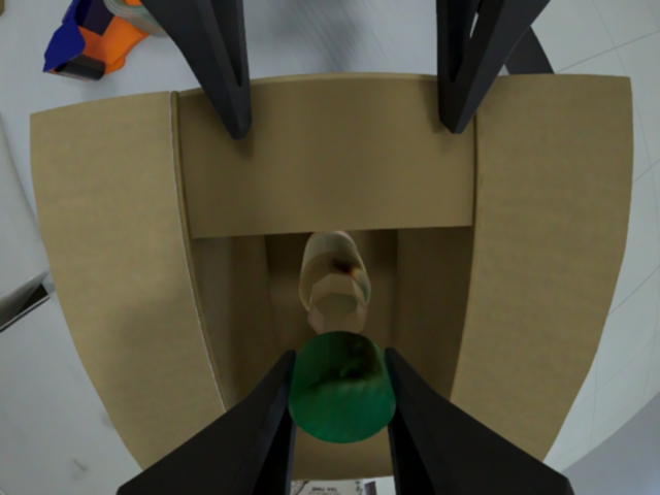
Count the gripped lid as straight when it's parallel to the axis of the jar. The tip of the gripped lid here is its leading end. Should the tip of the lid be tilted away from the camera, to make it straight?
No

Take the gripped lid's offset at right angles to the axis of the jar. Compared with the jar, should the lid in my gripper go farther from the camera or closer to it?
It should go closer to the camera.

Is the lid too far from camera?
Yes

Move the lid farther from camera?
No
